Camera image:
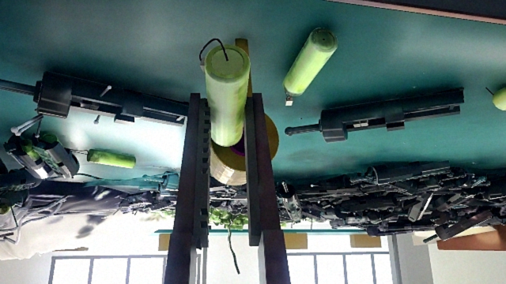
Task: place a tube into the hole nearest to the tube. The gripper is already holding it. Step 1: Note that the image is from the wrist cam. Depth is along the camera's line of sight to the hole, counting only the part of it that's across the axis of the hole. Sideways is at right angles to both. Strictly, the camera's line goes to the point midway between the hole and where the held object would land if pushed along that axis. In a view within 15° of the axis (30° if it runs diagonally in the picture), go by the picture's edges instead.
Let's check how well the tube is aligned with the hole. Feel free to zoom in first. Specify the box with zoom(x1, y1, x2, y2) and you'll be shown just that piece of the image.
zoom(150, 60, 290, 200)
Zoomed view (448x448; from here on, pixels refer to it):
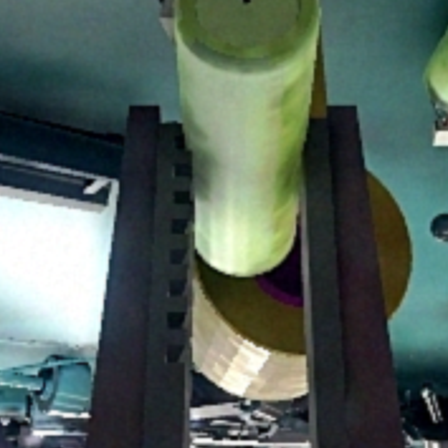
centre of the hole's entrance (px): x=305, y=247
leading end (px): x=243, y=232
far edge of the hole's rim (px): x=325, y=204
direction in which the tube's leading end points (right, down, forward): [-0.08, 0.42, 0.91]
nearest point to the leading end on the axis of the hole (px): x=310, y=238
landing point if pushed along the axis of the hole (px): x=240, y=242
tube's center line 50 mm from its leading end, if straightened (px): x=303, y=77
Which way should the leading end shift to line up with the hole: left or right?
right
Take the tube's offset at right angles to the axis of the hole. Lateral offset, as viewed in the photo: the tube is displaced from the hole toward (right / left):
Left
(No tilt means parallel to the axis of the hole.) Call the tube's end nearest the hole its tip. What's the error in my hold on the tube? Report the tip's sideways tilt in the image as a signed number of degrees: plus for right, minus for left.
9°
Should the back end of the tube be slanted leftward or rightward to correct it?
It should be slanted rightward.
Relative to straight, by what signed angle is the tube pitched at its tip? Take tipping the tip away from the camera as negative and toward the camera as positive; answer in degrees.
+5°
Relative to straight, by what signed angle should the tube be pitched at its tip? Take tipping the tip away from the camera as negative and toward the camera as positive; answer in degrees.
-5°
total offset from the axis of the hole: 9.6 mm
